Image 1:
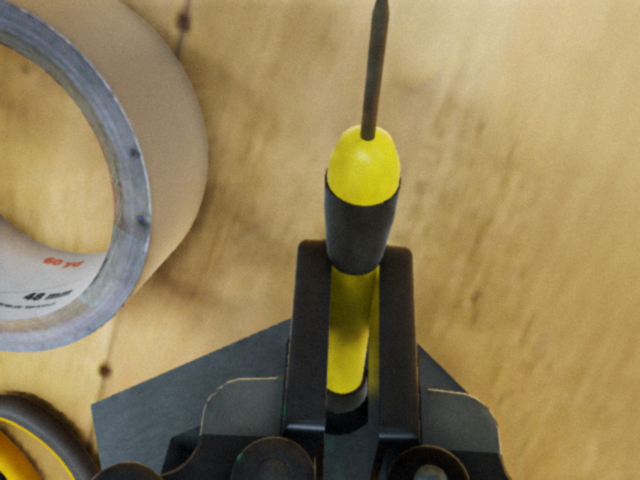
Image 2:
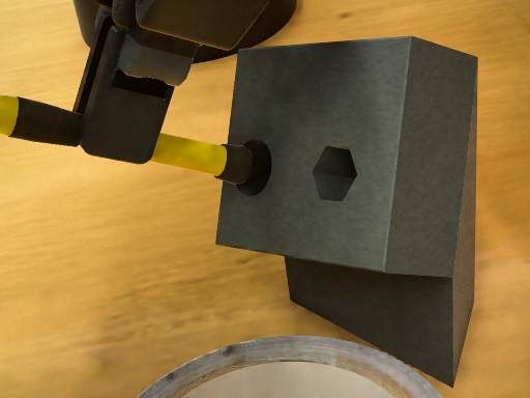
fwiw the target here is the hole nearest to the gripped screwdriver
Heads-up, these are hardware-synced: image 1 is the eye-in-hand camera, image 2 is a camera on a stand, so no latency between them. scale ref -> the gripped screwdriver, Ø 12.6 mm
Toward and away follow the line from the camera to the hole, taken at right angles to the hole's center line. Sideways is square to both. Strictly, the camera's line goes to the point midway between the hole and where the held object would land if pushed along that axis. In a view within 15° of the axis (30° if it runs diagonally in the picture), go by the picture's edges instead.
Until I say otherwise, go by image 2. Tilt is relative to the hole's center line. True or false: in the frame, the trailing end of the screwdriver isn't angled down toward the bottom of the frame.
True

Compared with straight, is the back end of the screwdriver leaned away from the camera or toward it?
Away from the camera

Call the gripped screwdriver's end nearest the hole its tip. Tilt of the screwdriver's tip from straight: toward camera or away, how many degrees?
Toward, 14°
